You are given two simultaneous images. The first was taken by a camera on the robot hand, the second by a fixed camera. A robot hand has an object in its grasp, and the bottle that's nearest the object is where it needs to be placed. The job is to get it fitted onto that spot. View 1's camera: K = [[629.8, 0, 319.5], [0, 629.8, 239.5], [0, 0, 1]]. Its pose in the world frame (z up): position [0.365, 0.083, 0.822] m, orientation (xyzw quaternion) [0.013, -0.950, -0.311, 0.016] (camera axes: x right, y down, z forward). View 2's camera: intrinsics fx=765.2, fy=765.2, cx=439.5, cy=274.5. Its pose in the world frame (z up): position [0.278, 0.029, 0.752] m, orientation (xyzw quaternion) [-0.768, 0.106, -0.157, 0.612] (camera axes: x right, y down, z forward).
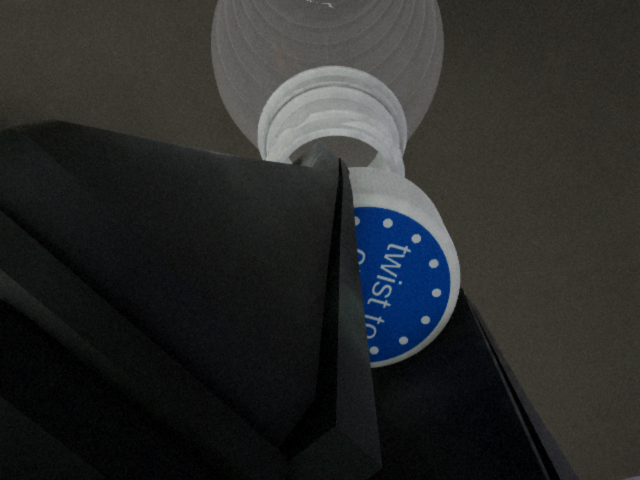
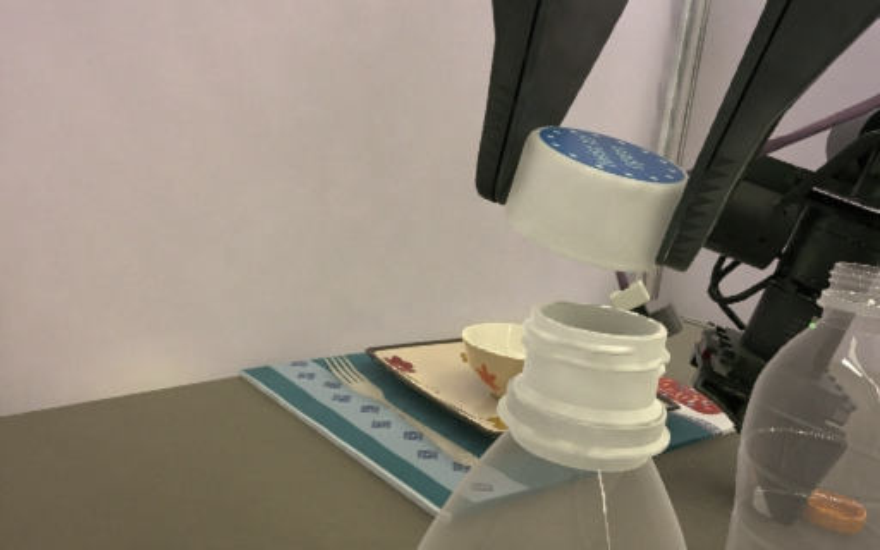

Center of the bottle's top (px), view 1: [335, 187]
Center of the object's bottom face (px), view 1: [359, 251]
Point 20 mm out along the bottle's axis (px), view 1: [340, 251]
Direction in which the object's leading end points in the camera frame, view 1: [0.00, -0.35, 0.94]
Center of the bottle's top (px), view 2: [599, 317]
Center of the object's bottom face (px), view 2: [583, 232]
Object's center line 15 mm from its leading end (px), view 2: [610, 156]
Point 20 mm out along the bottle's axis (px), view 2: [616, 210]
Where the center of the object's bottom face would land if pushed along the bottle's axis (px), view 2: [571, 311]
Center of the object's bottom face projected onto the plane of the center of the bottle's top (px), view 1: [353, 204]

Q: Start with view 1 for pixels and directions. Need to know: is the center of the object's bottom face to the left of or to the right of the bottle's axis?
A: Right

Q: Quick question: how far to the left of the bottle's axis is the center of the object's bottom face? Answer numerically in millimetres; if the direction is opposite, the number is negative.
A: -3

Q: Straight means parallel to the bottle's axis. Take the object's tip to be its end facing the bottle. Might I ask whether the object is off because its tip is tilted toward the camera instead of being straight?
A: No

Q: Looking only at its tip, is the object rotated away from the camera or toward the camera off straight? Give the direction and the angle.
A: Away from the camera, 15.8°

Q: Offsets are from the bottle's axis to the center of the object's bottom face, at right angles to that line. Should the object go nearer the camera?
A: Yes
